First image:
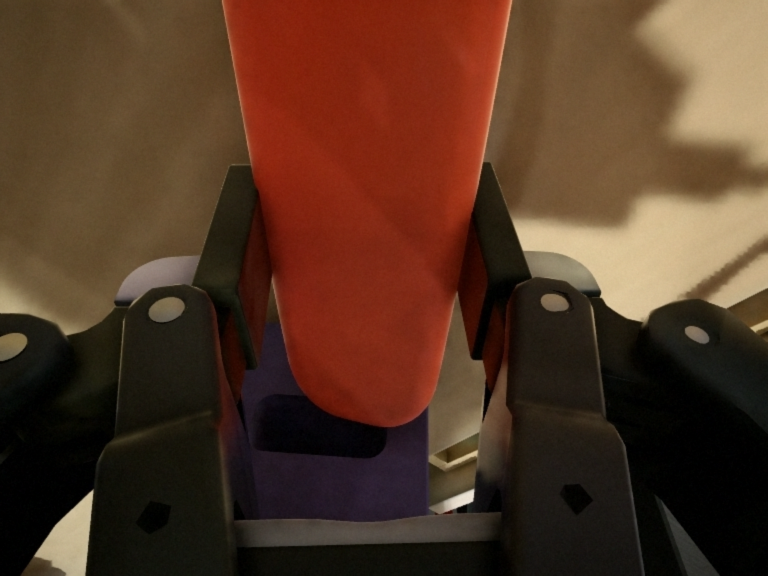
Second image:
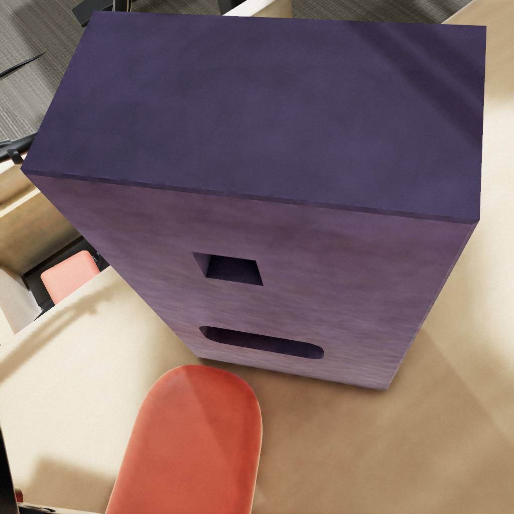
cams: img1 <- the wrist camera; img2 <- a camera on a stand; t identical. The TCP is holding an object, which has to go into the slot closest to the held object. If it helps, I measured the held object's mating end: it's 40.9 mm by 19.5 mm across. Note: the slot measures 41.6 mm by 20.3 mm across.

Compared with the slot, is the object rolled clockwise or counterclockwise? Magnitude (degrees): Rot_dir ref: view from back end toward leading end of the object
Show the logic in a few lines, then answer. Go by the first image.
Across its leading end, its midline runs from [332, 393] to [400, 409]
Matched to the slot, that would run from [330, 398] to [401, 403]
So it's rolled about 11° clockwise
Answer: clockwise, 11 deg
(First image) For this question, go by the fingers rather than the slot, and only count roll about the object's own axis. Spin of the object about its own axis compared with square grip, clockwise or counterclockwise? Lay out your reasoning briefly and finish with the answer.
Across its leading end, its midline runs from [332, 393] to [400, 409]
Square in the fingers, that would run from [330, 402] to [401, 400]
So it's rolled about 17° clockwise
Answer: clockwise
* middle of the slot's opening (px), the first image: [319, 424]
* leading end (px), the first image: [366, 401]
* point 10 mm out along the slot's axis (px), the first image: [317, 405]
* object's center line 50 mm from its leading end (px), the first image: [367, 269]
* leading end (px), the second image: [213, 370]
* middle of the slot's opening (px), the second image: [261, 343]
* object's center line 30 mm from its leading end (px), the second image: [190, 466]
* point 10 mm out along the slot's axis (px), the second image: [255, 372]
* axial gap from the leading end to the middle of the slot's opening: 11.6 mm
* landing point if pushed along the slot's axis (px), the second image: [221, 337]
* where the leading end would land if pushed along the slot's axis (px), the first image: [365, 423]
